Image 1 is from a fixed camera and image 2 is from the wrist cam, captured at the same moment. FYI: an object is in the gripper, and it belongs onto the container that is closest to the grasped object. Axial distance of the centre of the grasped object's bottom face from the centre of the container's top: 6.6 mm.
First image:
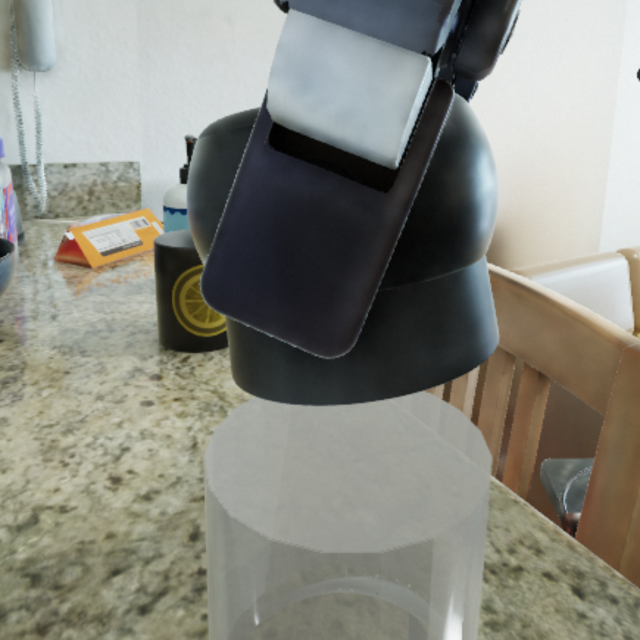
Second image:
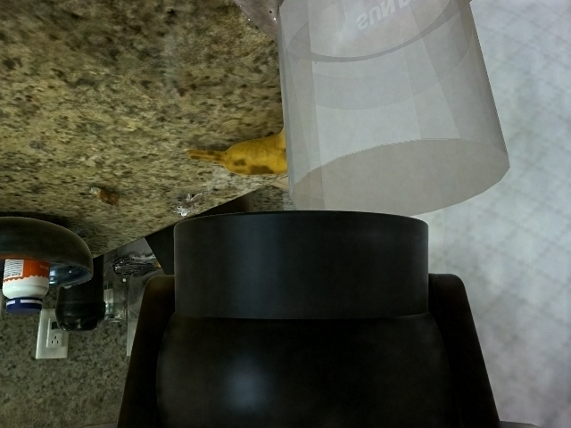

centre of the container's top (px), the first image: (349, 442)
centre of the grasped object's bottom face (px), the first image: (365, 347)
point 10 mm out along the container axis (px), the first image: (351, 380)
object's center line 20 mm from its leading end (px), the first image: (350, 239)
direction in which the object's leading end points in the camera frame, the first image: [0.14, 0.99, 0.09]
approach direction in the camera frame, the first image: [-0.03, 0.98, 0.19]
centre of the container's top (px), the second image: (395, 189)
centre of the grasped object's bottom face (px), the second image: (300, 228)
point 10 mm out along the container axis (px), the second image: (402, 237)
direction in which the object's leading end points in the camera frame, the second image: [0.00, -0.99, 0.15]
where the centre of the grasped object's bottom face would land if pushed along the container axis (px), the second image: (297, 197)
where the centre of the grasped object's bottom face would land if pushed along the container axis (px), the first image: (364, 380)

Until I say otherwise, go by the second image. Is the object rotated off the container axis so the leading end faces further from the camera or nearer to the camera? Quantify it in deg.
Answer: nearer, 9.4°

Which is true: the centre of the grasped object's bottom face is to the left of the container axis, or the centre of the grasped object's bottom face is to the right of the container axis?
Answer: left

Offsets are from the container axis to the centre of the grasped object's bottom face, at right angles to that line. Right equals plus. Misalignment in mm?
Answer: -19 mm

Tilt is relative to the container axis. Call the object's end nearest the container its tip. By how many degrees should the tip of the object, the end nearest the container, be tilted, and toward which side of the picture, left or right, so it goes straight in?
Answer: 5.6° to the left

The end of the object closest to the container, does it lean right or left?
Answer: It leans right.
